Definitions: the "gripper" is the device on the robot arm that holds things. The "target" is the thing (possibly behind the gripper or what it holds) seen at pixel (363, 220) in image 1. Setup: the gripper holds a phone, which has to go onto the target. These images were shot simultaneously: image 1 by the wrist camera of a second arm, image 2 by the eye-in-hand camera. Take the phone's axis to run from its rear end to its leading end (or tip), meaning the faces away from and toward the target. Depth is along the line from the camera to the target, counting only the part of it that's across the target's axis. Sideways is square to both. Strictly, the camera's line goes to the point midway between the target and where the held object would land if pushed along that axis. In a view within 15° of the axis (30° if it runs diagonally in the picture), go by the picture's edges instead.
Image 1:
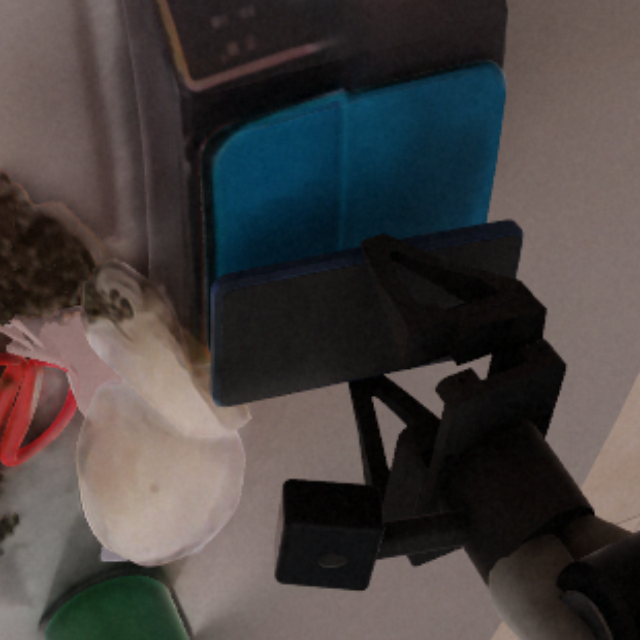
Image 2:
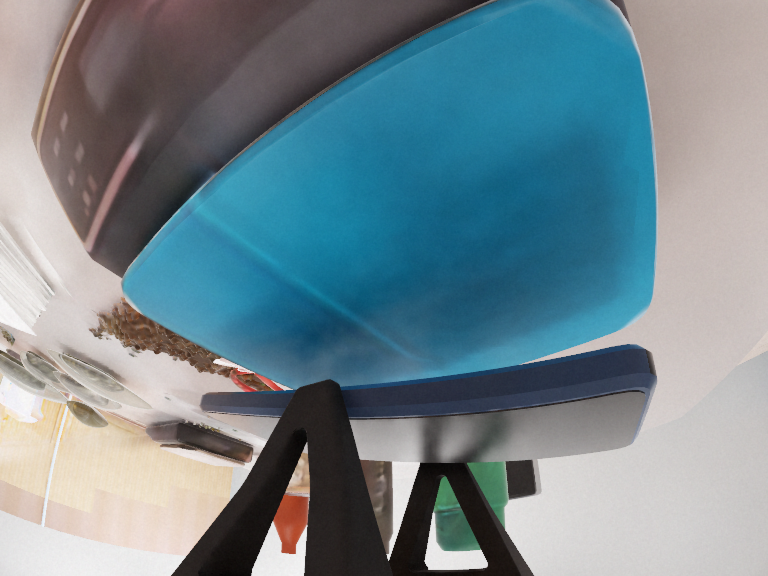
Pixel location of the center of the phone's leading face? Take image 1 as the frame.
[365, 307]

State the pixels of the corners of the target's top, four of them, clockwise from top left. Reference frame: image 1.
[207, 143], [512, 54], [475, 285], [207, 377]

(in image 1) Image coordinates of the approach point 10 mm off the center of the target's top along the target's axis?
[374, 234]

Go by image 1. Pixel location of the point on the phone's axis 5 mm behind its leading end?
[370, 314]

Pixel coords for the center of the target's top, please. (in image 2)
[397, 314]

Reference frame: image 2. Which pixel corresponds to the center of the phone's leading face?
[394, 422]

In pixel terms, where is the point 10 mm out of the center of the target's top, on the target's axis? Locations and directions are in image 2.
[397, 340]

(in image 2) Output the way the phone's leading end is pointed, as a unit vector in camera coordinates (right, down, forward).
[0.14, -0.80, 0.58]

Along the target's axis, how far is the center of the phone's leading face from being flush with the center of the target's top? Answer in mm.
29.2 mm

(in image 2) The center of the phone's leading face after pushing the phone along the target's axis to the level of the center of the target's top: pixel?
[393, 351]

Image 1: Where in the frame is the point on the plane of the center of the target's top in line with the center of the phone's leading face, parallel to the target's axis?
[333, 265]

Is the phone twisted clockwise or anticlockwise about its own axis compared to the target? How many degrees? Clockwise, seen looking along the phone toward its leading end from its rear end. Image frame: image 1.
0.2° clockwise

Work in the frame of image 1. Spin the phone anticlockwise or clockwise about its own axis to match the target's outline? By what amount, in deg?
0.2° anticlockwise

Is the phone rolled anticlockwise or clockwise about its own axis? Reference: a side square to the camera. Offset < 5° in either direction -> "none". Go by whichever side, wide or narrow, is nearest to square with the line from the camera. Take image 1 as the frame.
clockwise

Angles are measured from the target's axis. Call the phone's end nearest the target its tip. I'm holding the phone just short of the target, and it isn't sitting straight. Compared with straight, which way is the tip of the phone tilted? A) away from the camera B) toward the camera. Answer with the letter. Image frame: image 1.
A

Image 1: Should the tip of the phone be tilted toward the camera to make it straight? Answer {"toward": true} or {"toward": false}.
{"toward": true}

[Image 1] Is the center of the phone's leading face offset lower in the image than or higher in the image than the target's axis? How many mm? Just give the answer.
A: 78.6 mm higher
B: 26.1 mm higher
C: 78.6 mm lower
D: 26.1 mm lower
D

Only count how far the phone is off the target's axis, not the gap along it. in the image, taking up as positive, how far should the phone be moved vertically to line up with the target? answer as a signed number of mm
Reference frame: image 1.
+26.1 mm

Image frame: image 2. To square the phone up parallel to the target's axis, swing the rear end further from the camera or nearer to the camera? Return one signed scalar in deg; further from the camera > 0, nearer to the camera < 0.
-1.6

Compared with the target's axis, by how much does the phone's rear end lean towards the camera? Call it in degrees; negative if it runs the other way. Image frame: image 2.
-1.6
